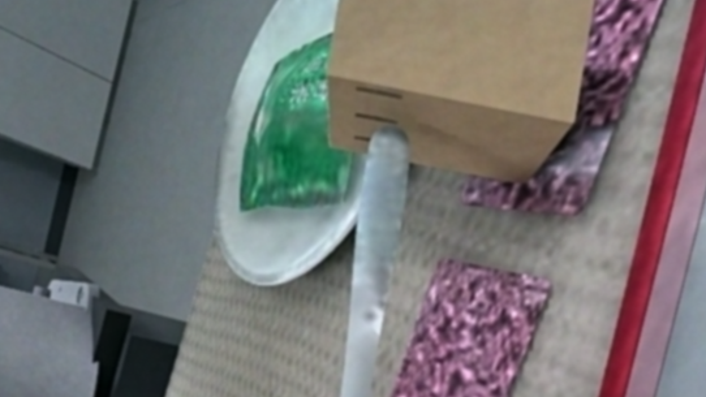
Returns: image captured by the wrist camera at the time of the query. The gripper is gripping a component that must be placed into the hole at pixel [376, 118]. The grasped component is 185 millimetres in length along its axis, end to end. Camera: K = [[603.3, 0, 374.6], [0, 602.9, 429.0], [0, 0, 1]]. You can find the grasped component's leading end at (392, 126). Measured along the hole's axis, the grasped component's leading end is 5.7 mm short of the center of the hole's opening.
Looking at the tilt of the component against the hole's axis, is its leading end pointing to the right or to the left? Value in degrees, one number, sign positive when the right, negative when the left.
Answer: -1

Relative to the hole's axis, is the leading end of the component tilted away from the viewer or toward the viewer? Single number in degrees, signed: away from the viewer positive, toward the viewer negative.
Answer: 19

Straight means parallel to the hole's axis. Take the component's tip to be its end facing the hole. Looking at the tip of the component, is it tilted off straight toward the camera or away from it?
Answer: Away

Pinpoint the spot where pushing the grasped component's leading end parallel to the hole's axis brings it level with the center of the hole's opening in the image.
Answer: (395, 108)

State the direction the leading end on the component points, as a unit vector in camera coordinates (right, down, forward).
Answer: [0.12, -0.94, 0.33]

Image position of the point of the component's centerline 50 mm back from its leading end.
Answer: (373, 263)

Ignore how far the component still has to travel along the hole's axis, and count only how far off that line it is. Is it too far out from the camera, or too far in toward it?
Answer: Too far in toward the camera, 8 mm.
